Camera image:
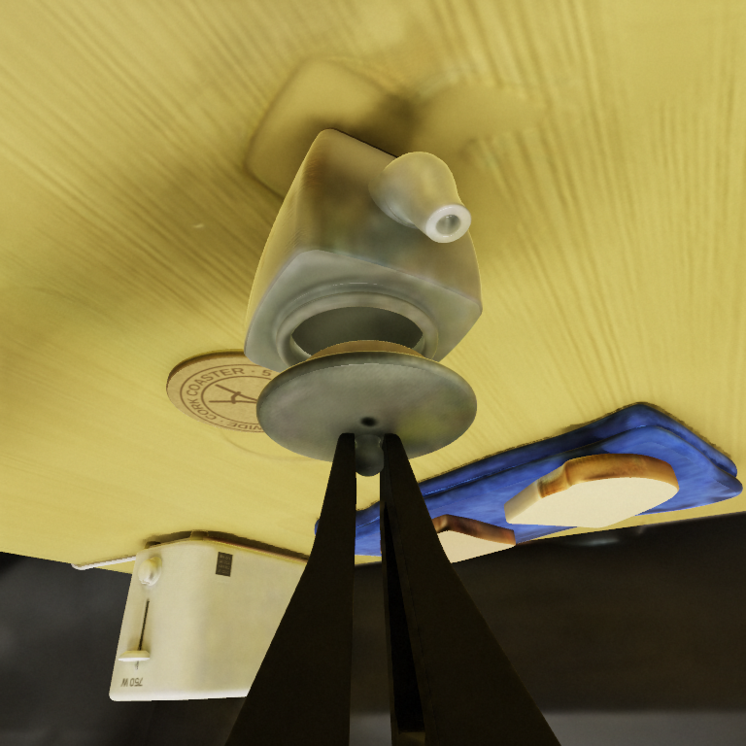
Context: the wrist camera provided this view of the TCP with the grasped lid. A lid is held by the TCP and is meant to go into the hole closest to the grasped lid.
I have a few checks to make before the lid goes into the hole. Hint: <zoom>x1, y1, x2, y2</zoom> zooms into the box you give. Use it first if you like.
<zoom>180, 200, 520, 540</zoom>
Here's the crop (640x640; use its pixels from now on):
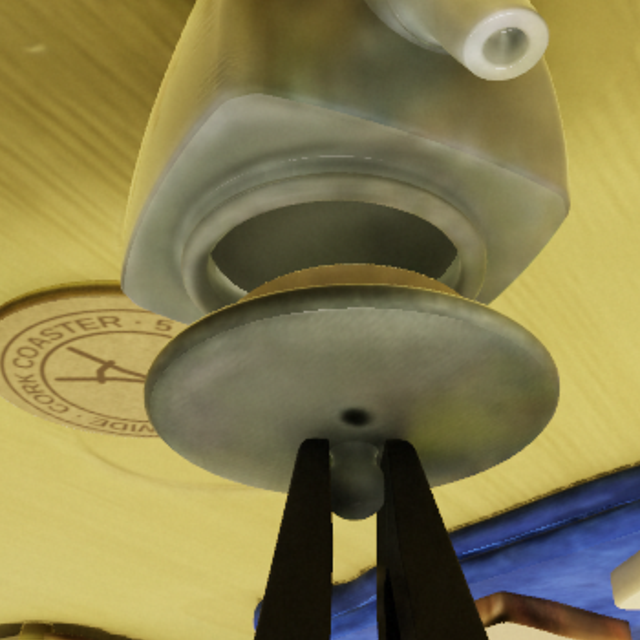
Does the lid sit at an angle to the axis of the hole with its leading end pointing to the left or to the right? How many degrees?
0°
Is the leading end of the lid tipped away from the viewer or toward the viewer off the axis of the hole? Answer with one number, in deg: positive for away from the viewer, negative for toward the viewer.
1
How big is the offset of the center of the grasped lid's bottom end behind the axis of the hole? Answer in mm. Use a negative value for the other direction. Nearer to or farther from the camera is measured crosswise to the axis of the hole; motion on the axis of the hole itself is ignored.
-9.0
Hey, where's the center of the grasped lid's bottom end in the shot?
(351, 338)
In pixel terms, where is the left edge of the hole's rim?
(205, 286)
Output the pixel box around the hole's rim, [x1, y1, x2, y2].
[205, 203, 465, 349]
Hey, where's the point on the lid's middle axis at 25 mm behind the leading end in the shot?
(355, 504)
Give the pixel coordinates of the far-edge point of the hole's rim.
(337, 349)
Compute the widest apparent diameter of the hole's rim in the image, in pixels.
260 px
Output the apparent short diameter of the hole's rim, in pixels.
145 px
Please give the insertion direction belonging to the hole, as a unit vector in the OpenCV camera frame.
[-0.02, -0.85, 0.52]
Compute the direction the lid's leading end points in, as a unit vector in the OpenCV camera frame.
[-0.03, -0.84, 0.54]
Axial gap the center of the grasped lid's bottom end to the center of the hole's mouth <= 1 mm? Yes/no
no
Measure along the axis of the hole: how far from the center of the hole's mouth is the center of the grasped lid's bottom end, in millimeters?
15.3 mm
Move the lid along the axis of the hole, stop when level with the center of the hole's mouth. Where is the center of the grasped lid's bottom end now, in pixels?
(349, 251)
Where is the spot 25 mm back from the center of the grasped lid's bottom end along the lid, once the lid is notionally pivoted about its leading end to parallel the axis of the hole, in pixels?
(354, 506)
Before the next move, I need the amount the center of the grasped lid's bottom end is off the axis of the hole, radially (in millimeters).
9.2 mm
